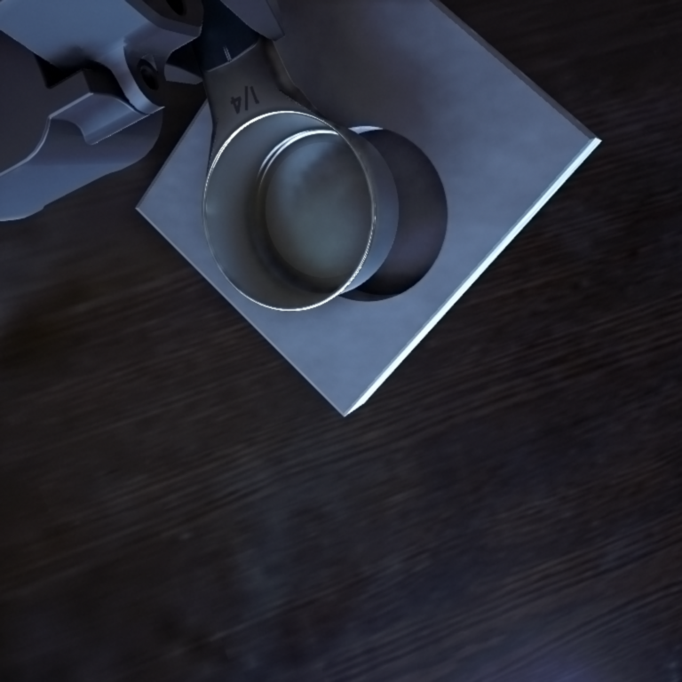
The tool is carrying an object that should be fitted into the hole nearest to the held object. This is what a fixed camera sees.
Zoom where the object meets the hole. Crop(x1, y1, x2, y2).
crop(200, 20, 590, 410)
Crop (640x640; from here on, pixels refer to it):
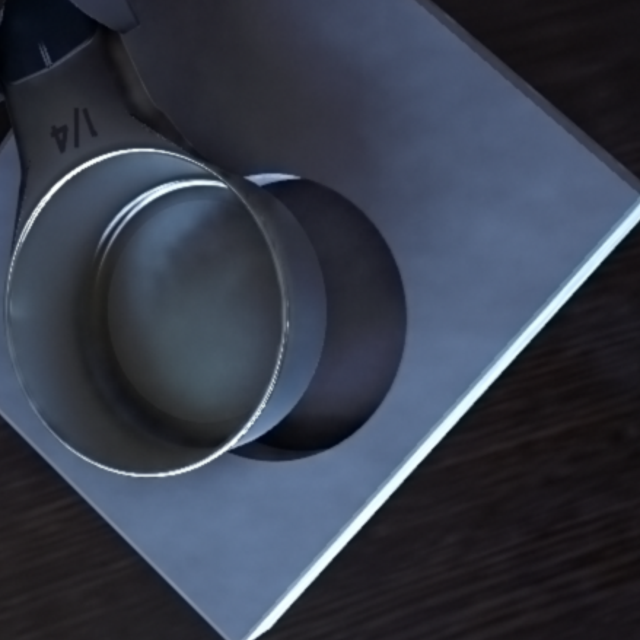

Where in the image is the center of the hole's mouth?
(268, 320)

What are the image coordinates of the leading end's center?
(203, 312)

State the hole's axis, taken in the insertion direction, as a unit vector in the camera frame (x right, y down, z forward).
[0.38, -0.18, 0.91]

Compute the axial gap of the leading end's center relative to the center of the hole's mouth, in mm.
10.3 mm

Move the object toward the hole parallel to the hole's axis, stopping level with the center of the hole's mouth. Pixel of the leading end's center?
(223, 311)

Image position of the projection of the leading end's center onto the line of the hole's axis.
(249, 322)

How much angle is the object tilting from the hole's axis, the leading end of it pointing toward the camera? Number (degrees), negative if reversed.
4

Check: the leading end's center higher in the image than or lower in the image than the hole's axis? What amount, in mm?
Higher, 2.8 mm

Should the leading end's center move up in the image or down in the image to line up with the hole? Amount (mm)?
Down, 2.8 mm

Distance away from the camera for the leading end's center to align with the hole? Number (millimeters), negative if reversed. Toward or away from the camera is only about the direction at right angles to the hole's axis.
-9.7
